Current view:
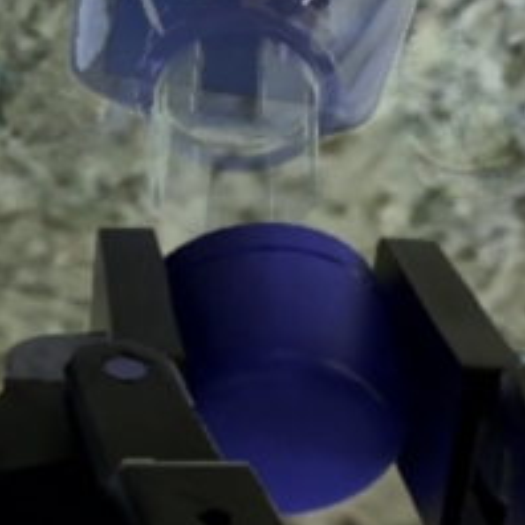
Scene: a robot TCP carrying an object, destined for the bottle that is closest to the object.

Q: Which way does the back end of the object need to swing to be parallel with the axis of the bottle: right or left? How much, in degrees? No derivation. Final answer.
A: Left, 8°
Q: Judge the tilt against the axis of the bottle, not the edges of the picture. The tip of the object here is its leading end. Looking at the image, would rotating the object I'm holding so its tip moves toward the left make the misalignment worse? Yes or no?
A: Yes
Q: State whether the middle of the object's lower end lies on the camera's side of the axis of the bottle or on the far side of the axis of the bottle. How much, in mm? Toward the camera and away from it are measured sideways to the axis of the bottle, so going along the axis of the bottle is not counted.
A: 0 mm
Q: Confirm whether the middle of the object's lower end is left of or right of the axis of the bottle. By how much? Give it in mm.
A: Right, 4 mm
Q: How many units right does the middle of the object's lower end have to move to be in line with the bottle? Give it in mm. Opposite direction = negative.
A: -4
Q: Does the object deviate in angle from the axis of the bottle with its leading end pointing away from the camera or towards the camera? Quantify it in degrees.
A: 0°
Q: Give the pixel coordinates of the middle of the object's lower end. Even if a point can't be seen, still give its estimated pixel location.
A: (256,310)
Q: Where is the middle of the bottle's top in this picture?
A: (232,183)
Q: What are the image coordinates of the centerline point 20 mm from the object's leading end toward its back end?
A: (275,433)
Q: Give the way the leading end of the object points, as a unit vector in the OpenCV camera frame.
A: [0.05, -0.63, 0.77]
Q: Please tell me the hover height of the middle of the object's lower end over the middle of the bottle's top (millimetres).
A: 25 mm
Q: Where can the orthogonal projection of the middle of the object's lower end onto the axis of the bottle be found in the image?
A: (225,310)
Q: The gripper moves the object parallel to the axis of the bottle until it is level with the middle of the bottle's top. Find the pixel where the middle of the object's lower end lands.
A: (260,182)
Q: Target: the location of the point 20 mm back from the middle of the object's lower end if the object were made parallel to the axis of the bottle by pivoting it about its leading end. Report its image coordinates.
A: (252,433)
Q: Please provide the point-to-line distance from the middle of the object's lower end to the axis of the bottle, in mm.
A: 4 mm
